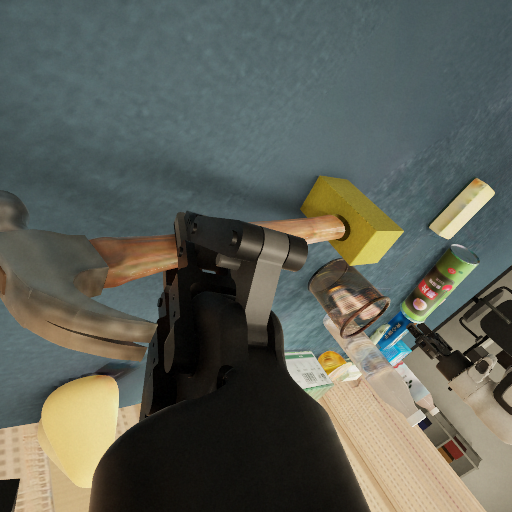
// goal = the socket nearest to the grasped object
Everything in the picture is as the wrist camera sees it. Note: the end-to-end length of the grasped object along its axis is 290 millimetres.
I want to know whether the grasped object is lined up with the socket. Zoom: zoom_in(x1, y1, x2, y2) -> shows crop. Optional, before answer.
zoom_in(240, 170, 370, 300)
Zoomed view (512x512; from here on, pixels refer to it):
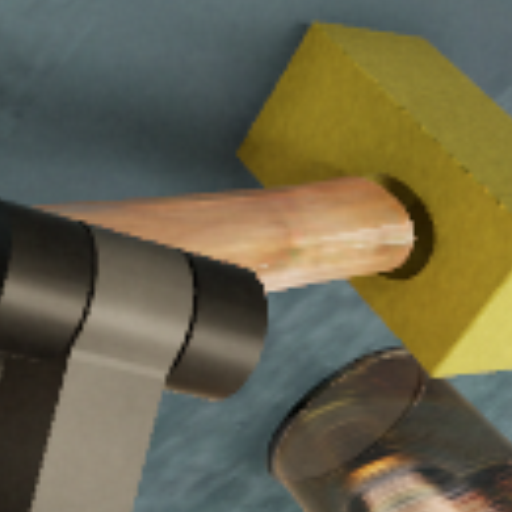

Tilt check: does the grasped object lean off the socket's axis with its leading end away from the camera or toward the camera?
away

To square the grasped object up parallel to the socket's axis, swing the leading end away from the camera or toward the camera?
toward

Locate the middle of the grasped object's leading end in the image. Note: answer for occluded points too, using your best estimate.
(368, 222)

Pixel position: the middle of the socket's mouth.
(387, 226)

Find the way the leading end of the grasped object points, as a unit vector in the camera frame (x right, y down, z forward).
[0.62, -0.14, 0.77]

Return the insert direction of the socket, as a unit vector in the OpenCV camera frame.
[0.79, -0.05, 0.61]

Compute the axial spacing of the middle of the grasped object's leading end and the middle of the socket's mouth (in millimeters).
7.1 mm

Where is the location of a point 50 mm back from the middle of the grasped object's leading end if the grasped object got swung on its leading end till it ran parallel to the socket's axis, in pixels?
(236, 221)

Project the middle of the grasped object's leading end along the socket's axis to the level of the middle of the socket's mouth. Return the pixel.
(385, 223)
